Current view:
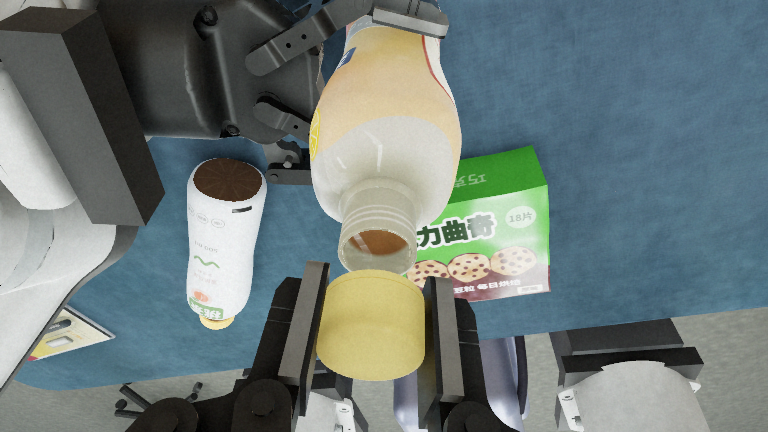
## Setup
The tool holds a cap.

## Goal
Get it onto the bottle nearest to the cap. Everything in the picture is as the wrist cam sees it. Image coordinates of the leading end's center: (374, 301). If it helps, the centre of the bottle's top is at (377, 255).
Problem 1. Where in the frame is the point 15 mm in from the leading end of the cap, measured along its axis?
(370, 345)

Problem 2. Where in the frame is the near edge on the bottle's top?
(379, 226)

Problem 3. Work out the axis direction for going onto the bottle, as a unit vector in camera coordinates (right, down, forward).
[0.04, -0.68, 0.73]

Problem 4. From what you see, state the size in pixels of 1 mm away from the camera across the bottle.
2.1

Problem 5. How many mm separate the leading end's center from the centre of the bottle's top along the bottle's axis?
14.4 mm

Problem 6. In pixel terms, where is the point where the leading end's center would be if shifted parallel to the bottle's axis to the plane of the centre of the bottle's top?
(376, 265)

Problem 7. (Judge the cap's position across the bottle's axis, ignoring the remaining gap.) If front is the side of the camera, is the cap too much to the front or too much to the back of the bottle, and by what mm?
Too much to the back, 5.0 mm.
